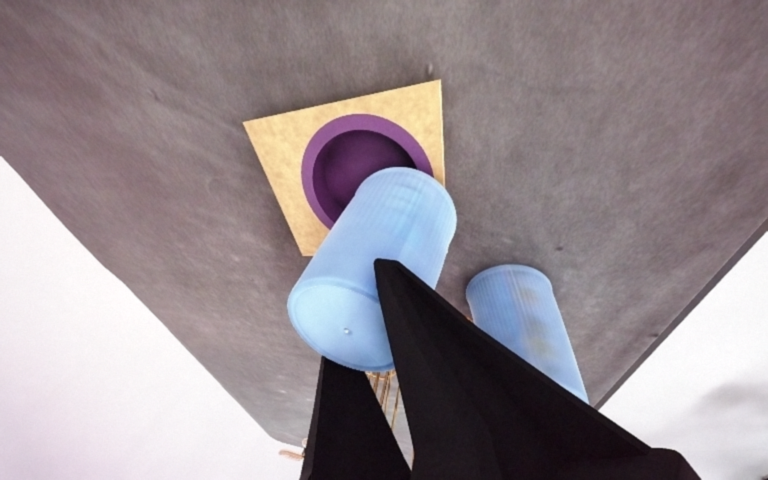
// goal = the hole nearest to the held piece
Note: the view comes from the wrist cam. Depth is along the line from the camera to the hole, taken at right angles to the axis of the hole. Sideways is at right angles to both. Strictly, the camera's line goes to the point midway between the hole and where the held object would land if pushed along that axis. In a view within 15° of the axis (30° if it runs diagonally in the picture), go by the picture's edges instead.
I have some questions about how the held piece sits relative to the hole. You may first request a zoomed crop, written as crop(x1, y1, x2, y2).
crop(220, 0, 560, 340)
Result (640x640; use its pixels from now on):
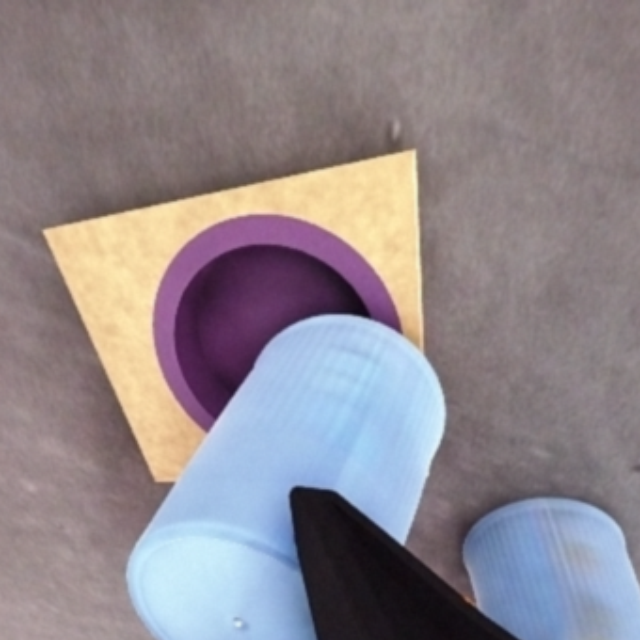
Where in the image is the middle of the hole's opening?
[273, 359]
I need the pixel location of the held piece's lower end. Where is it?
[341, 414]
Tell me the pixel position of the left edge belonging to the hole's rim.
[176, 312]
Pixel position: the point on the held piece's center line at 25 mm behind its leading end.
[327, 443]
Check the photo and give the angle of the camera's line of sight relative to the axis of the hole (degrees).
27
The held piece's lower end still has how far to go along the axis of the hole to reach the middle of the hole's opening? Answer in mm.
4.0 mm
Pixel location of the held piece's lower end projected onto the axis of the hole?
[270, 363]
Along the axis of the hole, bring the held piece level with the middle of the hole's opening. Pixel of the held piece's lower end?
[342, 410]
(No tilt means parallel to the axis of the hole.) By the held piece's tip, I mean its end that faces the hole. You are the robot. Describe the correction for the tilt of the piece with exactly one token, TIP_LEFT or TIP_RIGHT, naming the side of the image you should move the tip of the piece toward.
TIP_LEFT
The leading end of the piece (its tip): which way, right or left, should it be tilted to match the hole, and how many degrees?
Left, 5°
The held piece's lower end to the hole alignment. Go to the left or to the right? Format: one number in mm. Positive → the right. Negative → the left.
-35.6
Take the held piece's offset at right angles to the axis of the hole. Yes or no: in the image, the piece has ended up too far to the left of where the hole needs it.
No
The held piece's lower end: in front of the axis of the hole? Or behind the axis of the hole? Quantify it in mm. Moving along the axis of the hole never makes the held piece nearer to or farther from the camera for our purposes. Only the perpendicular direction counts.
7.2 mm behind
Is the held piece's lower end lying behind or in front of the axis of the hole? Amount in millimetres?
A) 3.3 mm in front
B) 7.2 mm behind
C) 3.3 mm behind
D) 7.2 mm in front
B
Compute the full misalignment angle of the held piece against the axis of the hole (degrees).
5
